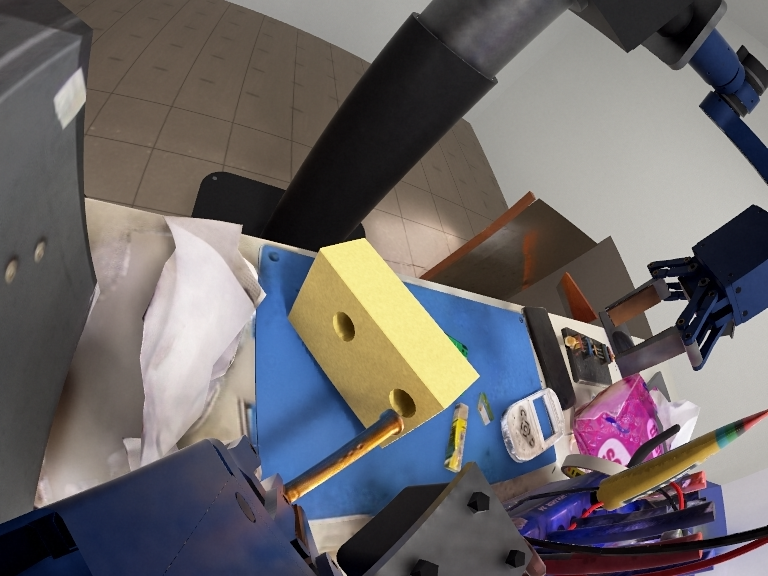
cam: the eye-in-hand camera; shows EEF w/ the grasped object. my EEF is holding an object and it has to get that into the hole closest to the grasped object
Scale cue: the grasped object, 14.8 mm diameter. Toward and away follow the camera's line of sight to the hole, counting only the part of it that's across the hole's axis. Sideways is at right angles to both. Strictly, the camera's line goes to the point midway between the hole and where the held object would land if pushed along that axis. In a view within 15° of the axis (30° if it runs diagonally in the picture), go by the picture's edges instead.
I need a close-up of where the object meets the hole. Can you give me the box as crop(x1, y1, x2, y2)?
crop(320, 360, 470, 510)
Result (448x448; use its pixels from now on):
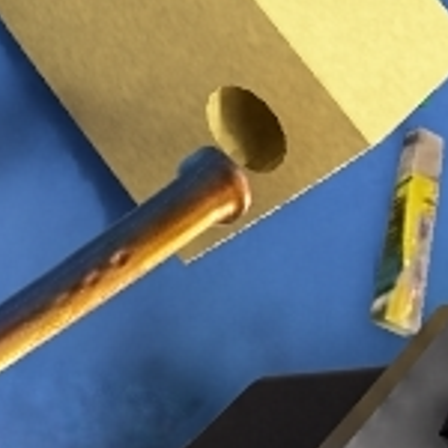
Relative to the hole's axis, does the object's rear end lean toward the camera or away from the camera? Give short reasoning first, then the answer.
Leading end at (230, 175)
30 mm back along its center line: (104, 265)
If it were straight, that would be at (116, 260)
The difference has a component of 15.3 px away from the camera
At about 2.78 px/mm, that's 15.3 / 2.78 = 5.5 mm
Its rear end leans asin(5.5 / 30) = 11° that way, so its leading end points toward the camera
Final answer: Away
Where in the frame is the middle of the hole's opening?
(245, 129)
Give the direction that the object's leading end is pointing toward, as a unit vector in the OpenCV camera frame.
[0.73, -0.36, 0.58]
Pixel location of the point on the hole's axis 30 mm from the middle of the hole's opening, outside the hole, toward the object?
(136, 210)
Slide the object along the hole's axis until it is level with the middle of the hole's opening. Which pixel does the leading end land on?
(255, 154)
